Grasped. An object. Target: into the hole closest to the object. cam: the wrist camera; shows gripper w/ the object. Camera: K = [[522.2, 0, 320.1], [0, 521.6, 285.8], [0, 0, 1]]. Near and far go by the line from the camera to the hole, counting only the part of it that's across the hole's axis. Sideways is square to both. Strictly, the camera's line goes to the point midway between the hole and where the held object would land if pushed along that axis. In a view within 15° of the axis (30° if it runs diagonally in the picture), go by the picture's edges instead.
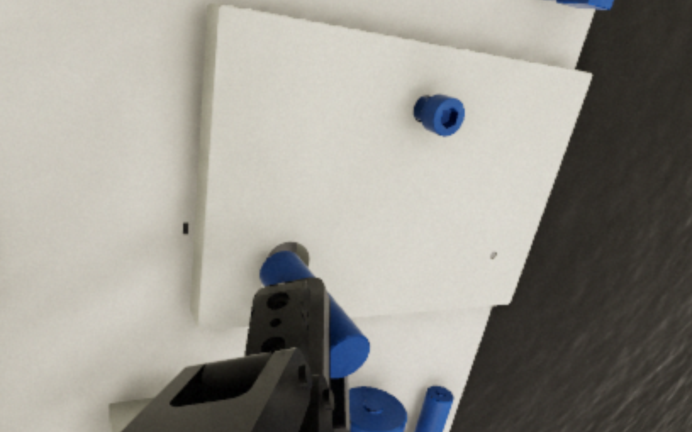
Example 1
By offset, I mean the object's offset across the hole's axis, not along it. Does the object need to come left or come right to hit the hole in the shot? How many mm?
Right, 3.4 mm
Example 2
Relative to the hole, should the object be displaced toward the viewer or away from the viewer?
Away from the viewer
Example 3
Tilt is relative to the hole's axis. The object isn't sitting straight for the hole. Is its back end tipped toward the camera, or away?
Away
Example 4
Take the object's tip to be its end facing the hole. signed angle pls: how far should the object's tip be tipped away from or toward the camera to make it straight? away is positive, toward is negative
+7°
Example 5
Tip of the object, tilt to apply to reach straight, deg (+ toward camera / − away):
-7°
